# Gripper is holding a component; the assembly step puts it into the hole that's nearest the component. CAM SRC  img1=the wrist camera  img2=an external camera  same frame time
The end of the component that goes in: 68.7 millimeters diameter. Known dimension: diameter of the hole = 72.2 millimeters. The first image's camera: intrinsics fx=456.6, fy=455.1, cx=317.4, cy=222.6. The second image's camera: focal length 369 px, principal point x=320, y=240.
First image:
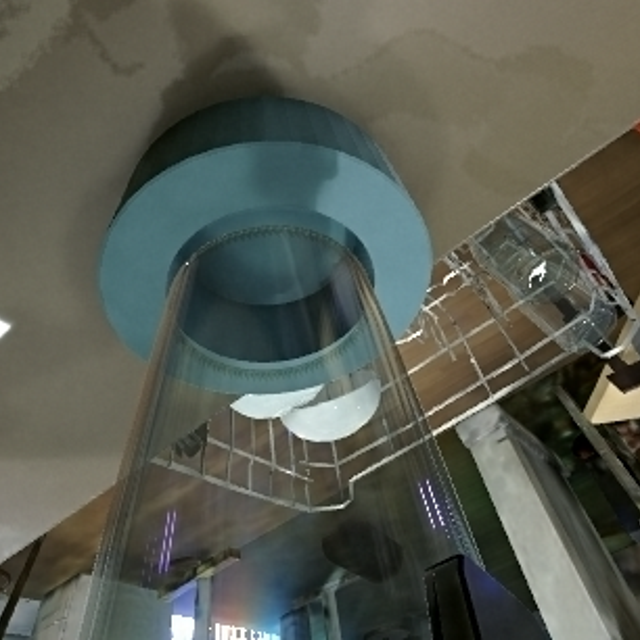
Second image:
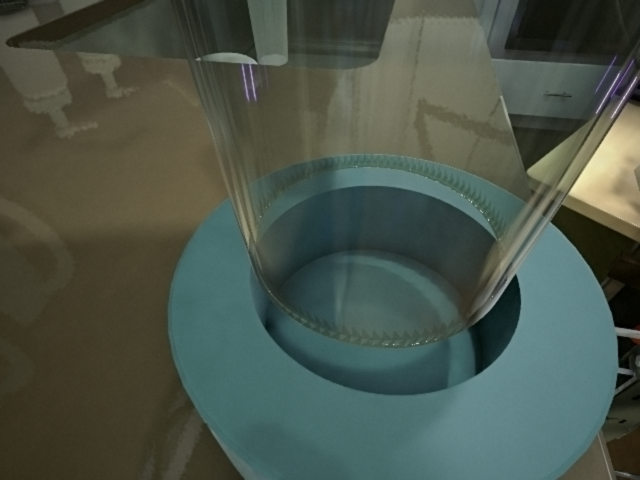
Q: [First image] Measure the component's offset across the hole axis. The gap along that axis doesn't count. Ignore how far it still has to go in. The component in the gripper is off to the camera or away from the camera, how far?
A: To the camera, 3 mm.

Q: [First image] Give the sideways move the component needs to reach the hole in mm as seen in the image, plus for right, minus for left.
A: +1 mm

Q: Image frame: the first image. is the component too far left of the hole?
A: yes
